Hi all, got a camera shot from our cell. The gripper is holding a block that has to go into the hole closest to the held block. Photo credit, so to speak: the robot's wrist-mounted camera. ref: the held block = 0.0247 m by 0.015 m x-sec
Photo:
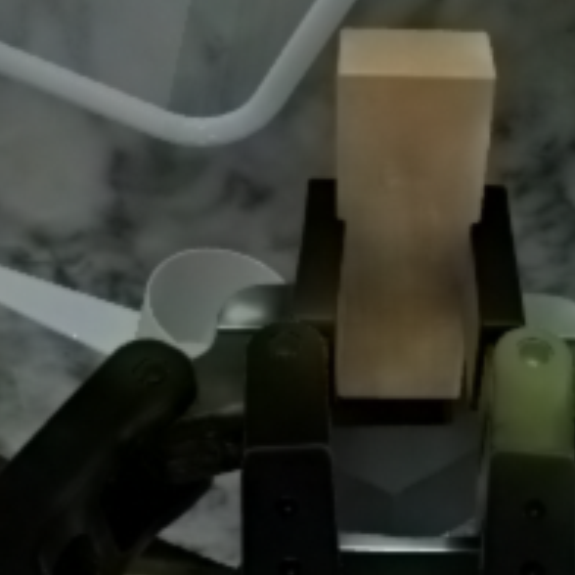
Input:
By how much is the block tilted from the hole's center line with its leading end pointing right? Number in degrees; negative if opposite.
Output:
-1
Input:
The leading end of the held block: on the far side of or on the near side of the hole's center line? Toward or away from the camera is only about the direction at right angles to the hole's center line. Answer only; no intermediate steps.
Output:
near side
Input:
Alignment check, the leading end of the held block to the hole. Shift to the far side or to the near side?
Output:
far side
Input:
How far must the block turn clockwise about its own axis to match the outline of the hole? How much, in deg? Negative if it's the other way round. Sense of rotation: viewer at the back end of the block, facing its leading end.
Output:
-1
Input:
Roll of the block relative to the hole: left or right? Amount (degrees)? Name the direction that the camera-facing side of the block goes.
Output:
1 deg left
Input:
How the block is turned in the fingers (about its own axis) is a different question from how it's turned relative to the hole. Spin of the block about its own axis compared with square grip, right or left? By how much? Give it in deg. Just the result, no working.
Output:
1 deg right
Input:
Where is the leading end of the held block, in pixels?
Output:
(398, 372)
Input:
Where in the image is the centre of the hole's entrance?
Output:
(388, 392)
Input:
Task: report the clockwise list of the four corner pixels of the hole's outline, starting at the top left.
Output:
(325, 361), (447, 358), (454, 424), (325, 427)
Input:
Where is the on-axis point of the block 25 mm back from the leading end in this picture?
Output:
(402, 284)
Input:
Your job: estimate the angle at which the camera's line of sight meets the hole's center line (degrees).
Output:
36
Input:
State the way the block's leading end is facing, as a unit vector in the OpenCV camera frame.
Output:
[-0.07, 0.73, 0.68]
